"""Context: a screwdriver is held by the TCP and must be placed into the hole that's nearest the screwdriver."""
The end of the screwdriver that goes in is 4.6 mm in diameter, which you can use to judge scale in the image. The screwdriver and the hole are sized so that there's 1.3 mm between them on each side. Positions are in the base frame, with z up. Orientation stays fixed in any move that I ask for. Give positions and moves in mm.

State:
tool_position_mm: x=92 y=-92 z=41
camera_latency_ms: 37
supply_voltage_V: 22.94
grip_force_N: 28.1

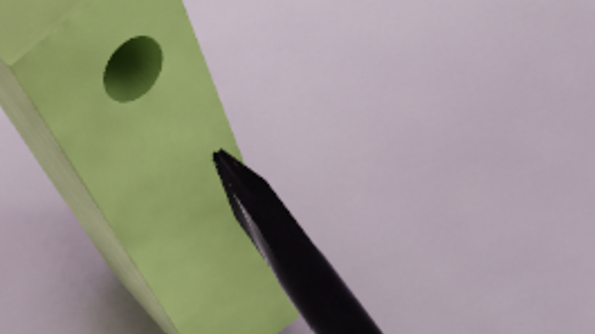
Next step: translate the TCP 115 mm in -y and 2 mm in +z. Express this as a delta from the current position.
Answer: x=0 y=-115 z=2
